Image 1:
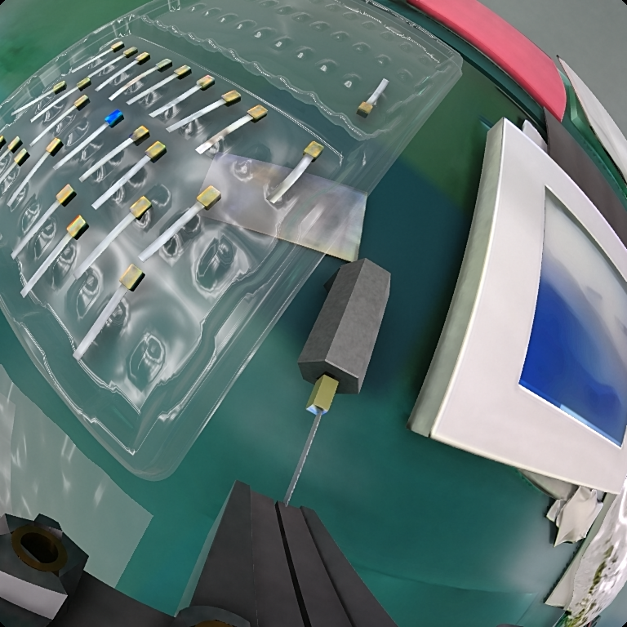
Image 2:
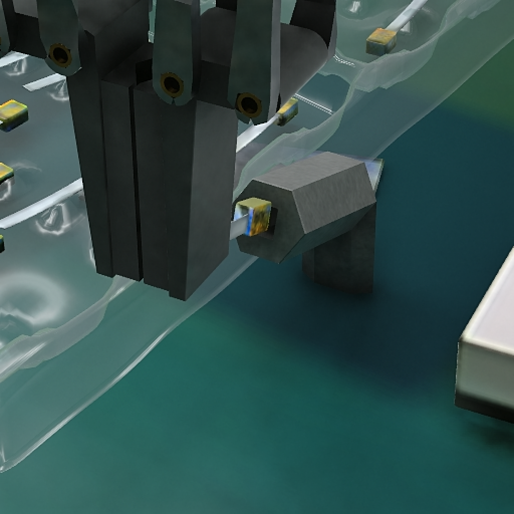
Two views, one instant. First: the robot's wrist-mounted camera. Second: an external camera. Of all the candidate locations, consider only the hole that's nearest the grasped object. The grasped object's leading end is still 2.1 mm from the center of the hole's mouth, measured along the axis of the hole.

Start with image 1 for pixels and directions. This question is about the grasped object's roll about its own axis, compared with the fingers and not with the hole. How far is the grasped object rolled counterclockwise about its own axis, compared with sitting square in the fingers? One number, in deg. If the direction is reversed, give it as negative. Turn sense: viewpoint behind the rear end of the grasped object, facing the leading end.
1
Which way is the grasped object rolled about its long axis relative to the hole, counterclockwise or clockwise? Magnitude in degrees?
counterclockwise, 2°
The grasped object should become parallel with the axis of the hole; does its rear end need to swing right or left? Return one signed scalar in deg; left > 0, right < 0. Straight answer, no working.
1
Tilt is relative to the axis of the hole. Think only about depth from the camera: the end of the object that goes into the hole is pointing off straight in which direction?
Away from the camera
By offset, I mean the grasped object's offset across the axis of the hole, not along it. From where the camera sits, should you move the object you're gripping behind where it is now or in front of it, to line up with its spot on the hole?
Behind
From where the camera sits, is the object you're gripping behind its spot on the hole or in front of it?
In front
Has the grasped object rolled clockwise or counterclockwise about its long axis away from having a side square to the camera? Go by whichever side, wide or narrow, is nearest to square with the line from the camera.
clockwise
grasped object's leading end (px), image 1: (327, 381)
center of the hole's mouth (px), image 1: (328, 378)
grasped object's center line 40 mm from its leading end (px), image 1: (283, 492)
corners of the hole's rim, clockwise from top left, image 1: (316, 378), (325, 371), (341, 379), (330, 386)
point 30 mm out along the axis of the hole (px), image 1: (296, 458)
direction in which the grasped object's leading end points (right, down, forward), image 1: [0.34, -0.73, 0.60]
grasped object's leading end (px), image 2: (261, 213)
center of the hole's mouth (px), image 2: (265, 221)
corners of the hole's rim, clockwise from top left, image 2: (258, 202), (278, 208), (272, 240), (253, 234)
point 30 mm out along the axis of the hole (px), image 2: (215, 242)
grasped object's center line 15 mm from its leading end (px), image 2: (237, 221)
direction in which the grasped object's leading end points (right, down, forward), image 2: [0.44, -0.17, 0.88]
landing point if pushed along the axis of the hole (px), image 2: (264, 212)
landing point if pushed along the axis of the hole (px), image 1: (329, 376)
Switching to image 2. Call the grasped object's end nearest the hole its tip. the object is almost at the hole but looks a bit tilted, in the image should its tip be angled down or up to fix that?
its tip should be angled up.
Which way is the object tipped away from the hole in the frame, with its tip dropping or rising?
dropping
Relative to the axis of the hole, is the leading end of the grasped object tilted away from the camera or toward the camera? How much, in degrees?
away, 1°
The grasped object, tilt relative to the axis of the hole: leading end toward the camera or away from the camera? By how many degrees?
away, 1°
